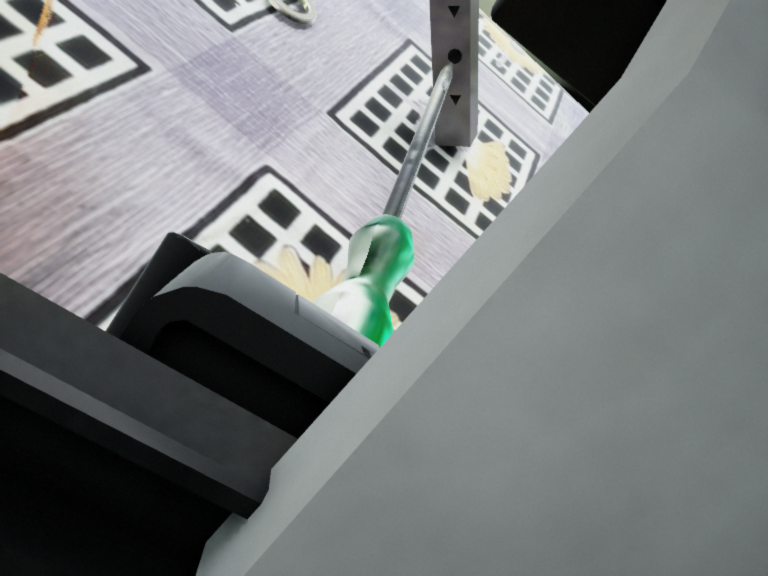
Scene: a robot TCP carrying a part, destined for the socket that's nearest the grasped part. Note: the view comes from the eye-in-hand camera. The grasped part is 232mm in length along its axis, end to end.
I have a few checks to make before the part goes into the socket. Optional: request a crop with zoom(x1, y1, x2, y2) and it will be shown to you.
zoom(400, 20, 500, 120)
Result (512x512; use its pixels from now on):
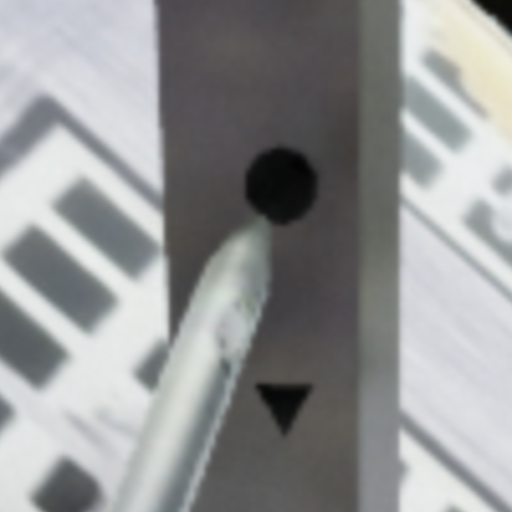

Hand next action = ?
Swing the part's back end 6° left and 3° toward the top of the picture, pivoting on its leading end. Shift the part 1.1 mm right and 2.7 mm toward the top of the picture. Then guide it straight in.

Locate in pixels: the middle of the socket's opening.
x=280, y=186

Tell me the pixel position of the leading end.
x=257, y=226

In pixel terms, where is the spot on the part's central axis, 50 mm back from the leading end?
x=167, y=433

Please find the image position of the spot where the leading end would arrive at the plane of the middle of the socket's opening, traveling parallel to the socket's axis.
x=268, y=213

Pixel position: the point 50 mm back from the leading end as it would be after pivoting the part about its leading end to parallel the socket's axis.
x=108, y=400
